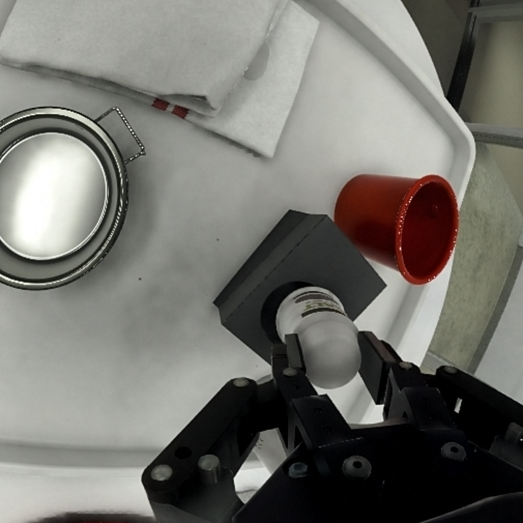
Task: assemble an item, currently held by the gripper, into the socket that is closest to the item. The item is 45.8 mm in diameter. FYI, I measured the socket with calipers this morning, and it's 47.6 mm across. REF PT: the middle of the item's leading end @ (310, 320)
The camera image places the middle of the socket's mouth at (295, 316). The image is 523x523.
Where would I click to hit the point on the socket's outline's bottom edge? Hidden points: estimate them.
(294, 349)
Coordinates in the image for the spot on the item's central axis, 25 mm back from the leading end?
(317, 333)
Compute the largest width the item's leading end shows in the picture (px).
70
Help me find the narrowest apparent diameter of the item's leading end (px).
65
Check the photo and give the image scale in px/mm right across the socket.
1.5
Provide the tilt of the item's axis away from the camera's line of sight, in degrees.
20
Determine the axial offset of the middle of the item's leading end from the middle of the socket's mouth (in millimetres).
5.7
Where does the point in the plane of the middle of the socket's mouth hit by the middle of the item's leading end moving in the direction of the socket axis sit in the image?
(308, 318)
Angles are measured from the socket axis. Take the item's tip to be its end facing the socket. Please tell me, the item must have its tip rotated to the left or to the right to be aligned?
To the left.
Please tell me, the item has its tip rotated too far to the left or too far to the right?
Too far to the right.
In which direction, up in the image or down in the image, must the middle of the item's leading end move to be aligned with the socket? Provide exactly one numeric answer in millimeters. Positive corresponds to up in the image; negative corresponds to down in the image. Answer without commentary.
1.6
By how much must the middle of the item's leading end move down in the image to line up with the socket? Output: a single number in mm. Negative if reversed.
-1.6
